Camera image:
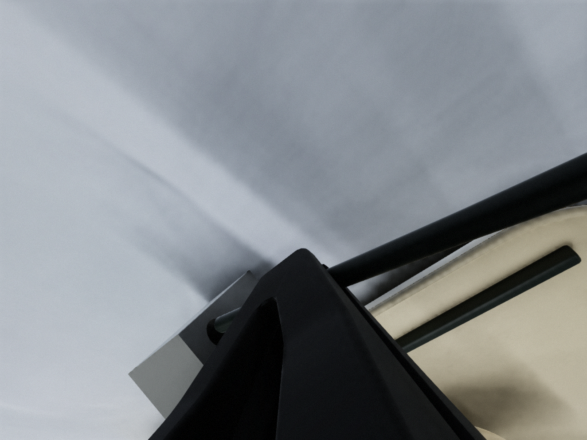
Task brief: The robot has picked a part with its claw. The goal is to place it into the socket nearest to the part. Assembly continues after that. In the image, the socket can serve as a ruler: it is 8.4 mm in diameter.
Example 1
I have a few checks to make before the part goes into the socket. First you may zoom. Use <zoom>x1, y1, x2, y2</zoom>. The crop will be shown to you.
<zoom>160, 290, 260, 390</zoom>
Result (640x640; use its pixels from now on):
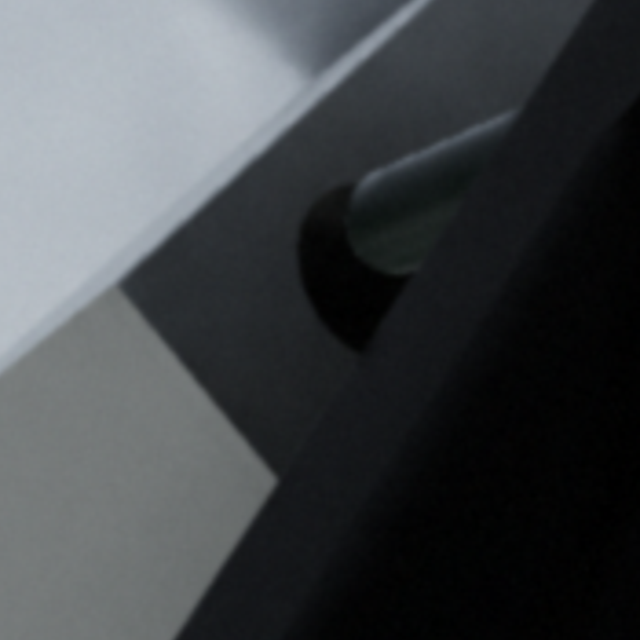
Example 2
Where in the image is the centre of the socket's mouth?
(376, 271)
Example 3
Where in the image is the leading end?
(380, 226)
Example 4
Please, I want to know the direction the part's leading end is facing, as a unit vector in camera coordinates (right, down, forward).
[-0.68, 0.41, 0.60]
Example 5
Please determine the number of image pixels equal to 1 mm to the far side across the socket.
16.8
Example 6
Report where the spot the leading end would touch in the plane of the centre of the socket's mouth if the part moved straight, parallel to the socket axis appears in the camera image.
(312, 277)
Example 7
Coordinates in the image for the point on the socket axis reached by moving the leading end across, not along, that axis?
(444, 221)
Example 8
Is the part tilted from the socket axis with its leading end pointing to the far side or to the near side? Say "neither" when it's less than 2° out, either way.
far side
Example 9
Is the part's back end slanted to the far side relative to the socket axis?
no
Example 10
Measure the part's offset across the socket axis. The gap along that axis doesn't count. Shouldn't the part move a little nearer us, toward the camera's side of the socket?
No
